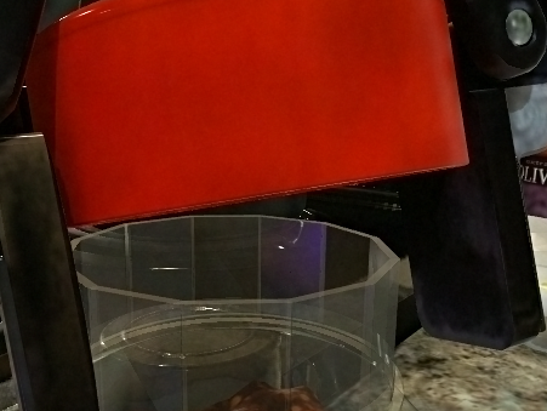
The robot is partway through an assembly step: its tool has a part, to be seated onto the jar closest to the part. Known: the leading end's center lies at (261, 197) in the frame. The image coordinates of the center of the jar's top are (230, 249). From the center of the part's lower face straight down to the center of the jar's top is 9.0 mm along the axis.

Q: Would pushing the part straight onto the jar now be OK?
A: No. Swing the part's back end 10° right and 11° towards the camera, pivoting on its leading end. Move the part 4.5 mm left and 6.2 mm away from the camera. Then slide it straight on.
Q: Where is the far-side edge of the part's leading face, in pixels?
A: (263, 198)
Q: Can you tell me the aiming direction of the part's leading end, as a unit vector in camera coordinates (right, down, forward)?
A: [0.16, 0.99, 0.05]
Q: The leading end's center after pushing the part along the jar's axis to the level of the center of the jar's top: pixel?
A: (261, 260)
